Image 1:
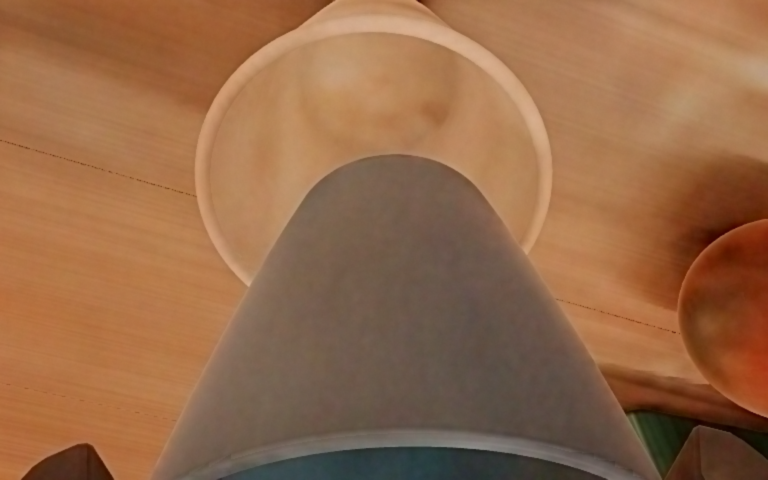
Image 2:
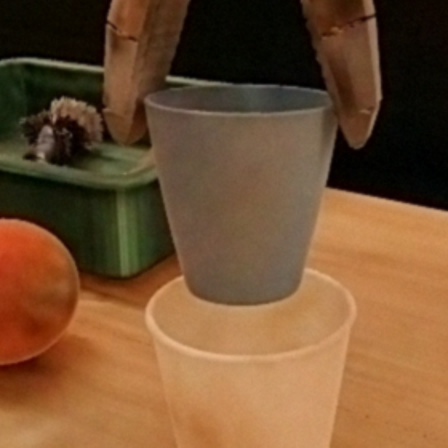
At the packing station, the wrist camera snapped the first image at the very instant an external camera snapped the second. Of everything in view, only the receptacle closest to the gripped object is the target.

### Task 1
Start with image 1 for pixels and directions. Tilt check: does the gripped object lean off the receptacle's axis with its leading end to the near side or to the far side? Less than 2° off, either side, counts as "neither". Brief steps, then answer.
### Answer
If it were straight, the gripped object would be seen about 34° from end-on
It's seen about 40° from end-on
Its back end leans 40 - 34 = 6° to the far side, so its leading end points to the near side
So: Near side
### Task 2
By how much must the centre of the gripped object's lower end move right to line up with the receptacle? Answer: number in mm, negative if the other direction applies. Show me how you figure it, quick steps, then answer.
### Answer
Leading end at (393, 232), receptacle at (373, 202)
Gap along the axis ≈ 4.6 mm
Pushed straight in, it lands at (393, 222)
Its miss has a component of 20.6 px right
Scale that way ≈ 3.95 px/mm
Offset = 20.6 / 3.95 = 5.2 mm
So: -5.2
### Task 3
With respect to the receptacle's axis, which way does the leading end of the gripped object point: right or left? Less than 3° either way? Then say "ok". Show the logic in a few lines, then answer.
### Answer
Leading end at (393, 232)
50 mm back along its center line: (398, 402)
If it were straight, that would be at (395, 385)
The difference has a component of 3.4 px right
At about 5.4 px/mm, that's 3.4 / 5.4 = 0.6 mm
Its back end leans asin(0.6 / 50) = 1° that way, so its leading end points left
So: ok
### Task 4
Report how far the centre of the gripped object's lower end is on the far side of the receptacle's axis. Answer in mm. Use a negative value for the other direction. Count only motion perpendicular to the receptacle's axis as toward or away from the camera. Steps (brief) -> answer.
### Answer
Image 1: leading end at (393, 232), receptacle at (373, 202)
Image 2: leading end at (243, 287), receptacle at (251, 304)
Let g be the gap along the axis, d the offset away from image 1's camera, and s the offset to the right in image 1
s ≈ 5.2 mm
In image 1 it looks 7.4 mm out along the axis: 0.52 g + 0.86 d - 0.03 s = 7.4
In image 2 it looks 7.3 mm out along the axis: 0.89 g + 0.44 d + 0.12 s = 7.3
Solving: g = 4.5 mm, d = 6.1 mm
So: 6.1
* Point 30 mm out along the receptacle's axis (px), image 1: (370, 276)
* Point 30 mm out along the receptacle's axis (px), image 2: (250, 239)
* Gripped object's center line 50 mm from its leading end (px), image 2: (243, 174)
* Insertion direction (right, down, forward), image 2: [0.00, 0.95, 0.31]
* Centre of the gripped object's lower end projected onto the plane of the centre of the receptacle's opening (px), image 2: (243, 297)
